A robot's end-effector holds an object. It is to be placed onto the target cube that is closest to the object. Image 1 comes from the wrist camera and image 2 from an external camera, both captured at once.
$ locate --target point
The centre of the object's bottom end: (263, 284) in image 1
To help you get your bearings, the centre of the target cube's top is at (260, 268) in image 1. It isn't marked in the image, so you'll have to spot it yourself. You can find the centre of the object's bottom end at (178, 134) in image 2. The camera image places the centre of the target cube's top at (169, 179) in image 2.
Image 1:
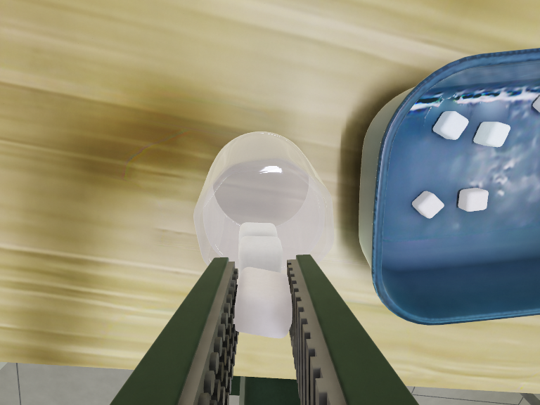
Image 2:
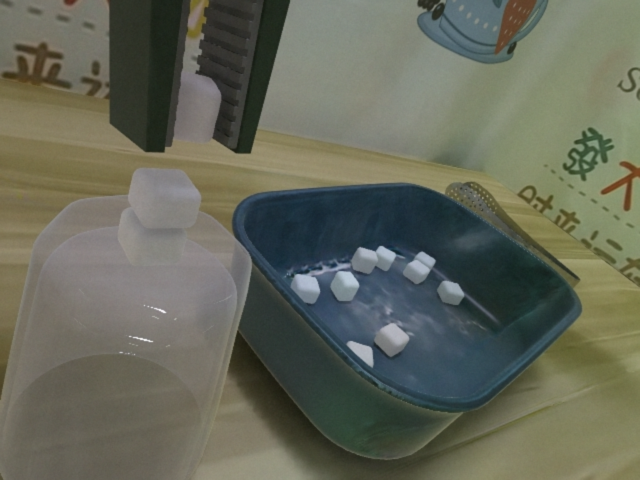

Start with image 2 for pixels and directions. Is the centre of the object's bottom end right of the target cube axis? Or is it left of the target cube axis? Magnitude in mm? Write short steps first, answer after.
Leading end at (178, 134), target cube at (169, 179)
Gap along the axis ≈ 13.2 mm
Pushed straight on, it lands at (168, 175)
Its miss has a component of 1.8 px left
Scale that way ≈ 3.65 px/mm
Offset = 1.8 / 3.65 = 0.5 mm
=> Left, 0.5 mm
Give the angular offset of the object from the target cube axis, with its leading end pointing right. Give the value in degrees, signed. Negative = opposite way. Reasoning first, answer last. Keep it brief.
Leading end at (178, 134)
10 mm back along its center line: (185, 100)
If it were straight, that would be at (187, 100)
The difference has a component of 1.4 px left
At about 3.95 px/mm, that's 1.4 / 3.95 = 0.4 mm
Its tail end leans asin(0.4 / 10) = 2° that way, so its leading end points right
=> 2
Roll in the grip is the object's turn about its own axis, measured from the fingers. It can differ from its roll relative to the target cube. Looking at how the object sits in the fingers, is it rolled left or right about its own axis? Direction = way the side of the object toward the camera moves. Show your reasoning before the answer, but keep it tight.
Across its leading end, its midline runs from (149, 129) to (205, 138)
Square in the fingers, that would run from (151, 133) to (203, 135)
So it's rolled about 15° left
=> Left
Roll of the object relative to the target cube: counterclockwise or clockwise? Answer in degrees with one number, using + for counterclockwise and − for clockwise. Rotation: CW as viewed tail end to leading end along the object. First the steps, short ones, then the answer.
Across its leading end, its midline runs from (149, 129) to (205, 138)
Matched to the target cube, that would run from (150, 131) to (204, 136)
So it's rolled about 10° clockwise
=> -10
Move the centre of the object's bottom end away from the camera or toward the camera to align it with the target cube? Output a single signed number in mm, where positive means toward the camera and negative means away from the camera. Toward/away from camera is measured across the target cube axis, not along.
2.2
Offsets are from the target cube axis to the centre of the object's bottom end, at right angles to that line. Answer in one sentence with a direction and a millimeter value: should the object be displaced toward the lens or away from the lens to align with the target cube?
It should be displaced 2.2 mm toward the lens.
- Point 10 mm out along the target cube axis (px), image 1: (261, 284)
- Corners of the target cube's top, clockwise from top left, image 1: (240, 249), (282, 250), (279, 286), (239, 285)
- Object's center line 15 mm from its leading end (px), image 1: (263, 316)
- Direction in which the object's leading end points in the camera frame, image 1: [-0.03, -0.27, 0.96]
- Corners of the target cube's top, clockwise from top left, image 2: (135, 164), (184, 167), (203, 193), (152, 192)
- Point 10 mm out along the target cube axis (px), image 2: (177, 148)
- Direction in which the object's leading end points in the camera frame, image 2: [-0.33, 0.81, 0.48]
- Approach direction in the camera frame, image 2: [-0.37, 0.80, 0.47]
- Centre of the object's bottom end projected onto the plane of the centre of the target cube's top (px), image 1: (262, 263)
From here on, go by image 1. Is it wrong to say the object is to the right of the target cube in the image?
No
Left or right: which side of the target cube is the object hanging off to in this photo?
right
